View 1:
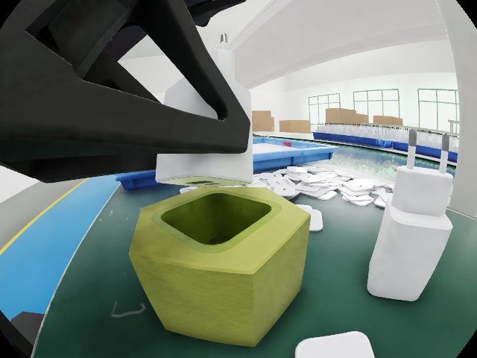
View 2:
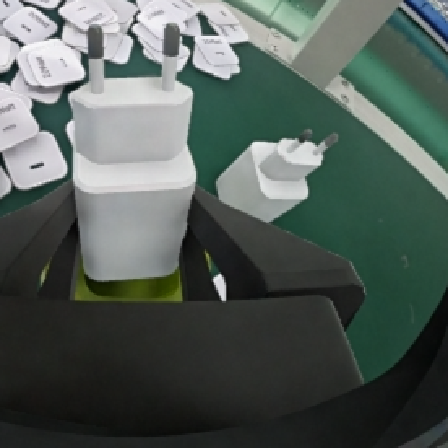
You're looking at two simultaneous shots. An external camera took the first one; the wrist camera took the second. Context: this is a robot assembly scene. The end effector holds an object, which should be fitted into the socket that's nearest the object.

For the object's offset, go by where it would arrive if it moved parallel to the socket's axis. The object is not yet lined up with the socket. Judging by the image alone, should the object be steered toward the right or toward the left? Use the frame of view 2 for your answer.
Toward the right
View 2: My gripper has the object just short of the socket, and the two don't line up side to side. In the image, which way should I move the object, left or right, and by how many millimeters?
Right, 5.2 mm
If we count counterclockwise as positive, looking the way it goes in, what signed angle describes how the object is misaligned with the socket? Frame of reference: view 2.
2°
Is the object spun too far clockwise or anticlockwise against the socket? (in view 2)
anticlockwise
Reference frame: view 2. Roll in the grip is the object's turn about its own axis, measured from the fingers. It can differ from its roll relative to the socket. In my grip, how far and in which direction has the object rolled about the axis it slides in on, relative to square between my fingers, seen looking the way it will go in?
6° counterclockwise
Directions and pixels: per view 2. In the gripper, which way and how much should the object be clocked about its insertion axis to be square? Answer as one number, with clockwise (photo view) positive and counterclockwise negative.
6°
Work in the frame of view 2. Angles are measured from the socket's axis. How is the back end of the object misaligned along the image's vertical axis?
Tilted up
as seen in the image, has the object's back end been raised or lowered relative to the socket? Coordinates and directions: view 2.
it's been raised.
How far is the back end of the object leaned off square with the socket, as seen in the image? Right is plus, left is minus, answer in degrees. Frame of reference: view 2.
-12°
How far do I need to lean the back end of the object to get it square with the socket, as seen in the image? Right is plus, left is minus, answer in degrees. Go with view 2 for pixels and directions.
12°
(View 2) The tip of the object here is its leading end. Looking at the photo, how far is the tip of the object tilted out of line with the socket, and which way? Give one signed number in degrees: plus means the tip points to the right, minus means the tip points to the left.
12°
